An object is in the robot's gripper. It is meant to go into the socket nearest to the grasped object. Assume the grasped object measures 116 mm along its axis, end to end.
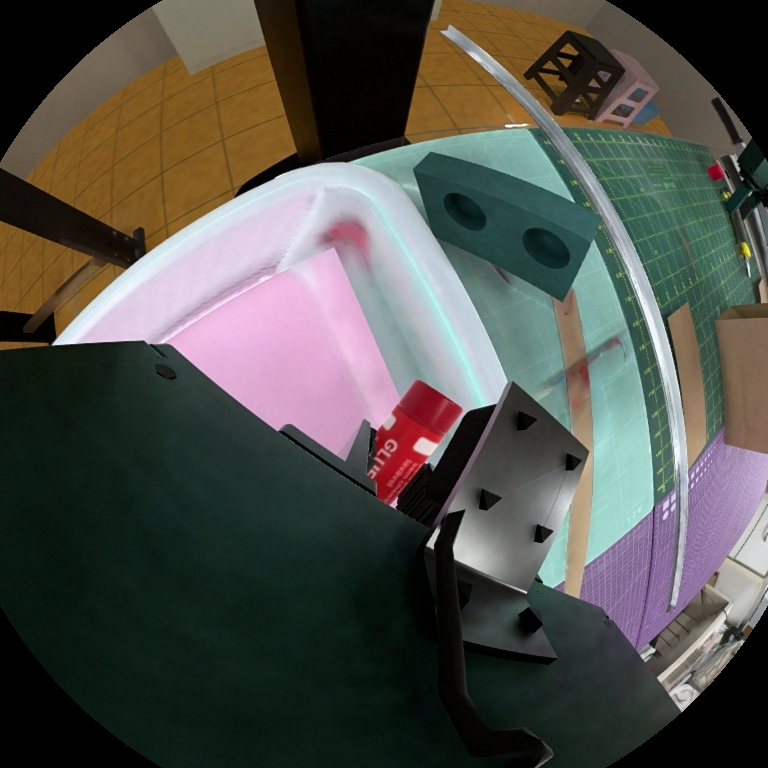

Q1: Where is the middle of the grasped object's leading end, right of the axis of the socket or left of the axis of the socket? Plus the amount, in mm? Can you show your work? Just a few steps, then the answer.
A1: Leading end at [440, 393], socket at [545, 249]
Gap along the axis ≈ 98.4 mm
Pushed straight in, it lands at [537, 244]
Its miss has a component of 9.6 px left
Scale that way ≈ 1.84 px/mm
Offset = 9.6 / 1.84 = 5.2 mm
Answer: 5.2 mm left

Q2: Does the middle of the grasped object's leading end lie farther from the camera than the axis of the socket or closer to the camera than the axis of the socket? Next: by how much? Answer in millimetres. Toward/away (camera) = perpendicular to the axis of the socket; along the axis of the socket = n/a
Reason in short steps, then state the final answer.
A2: Leading end at [440, 393], socket at [545, 249]
Gap along the axis ≈ 98.4 mm
Pushed straight in, it lands at [537, 244]
Its miss has a component of 0.3 px farther from the camera
Scale that way ≈ 1.03 px/mm
Offset = 0.3 / 1.03 = 0.3 mm
Answer: 0.3 mm farther

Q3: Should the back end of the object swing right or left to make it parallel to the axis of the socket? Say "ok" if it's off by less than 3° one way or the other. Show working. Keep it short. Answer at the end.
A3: Leading end at [440, 393]
50 mm back along its center line: [382, 479]
If it were straight, that would be at [379, 478]
The difference has a component of 2.9 px right
At about 2.06 px/mm, that's 2.9 / 2.06 = 1.4 mm
Its back end leans asin(1.4 / 50) = 2° that way, so its leading end points left
Answer: ok
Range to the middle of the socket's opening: 17.9 cm
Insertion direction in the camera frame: [0.58, -0.82, -0.02]
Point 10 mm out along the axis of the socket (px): [538, 261]
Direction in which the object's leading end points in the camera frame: [0.55, -0.84, -0.06]
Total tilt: 3°
